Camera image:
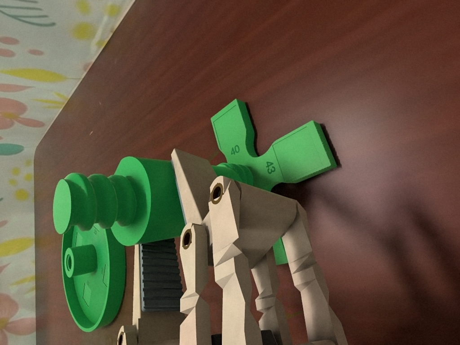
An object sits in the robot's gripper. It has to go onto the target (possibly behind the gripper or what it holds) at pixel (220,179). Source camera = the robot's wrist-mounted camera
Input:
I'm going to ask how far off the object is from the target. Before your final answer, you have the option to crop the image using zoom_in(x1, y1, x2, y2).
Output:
zoom_in(100, 130, 280, 310)
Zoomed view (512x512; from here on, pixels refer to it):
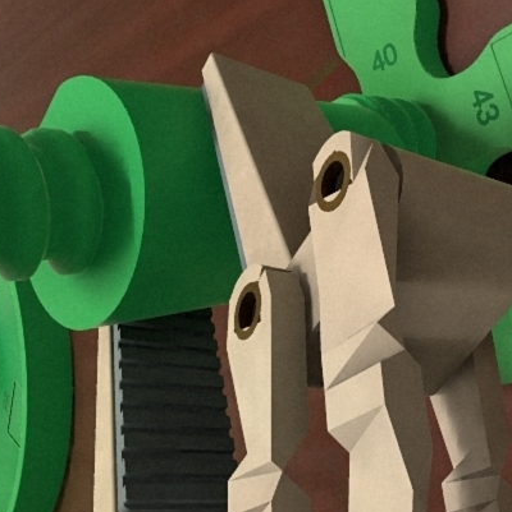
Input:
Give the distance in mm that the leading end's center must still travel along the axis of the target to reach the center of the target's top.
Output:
3.0 mm
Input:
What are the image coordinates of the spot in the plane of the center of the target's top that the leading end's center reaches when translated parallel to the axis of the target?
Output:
(352, 191)
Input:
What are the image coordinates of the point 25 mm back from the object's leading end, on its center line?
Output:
(265, 194)
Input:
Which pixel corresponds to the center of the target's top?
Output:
(341, 140)
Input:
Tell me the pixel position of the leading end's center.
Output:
(344, 191)
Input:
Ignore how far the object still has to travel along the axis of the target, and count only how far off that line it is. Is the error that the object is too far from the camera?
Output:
No
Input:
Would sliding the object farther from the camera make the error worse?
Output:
No
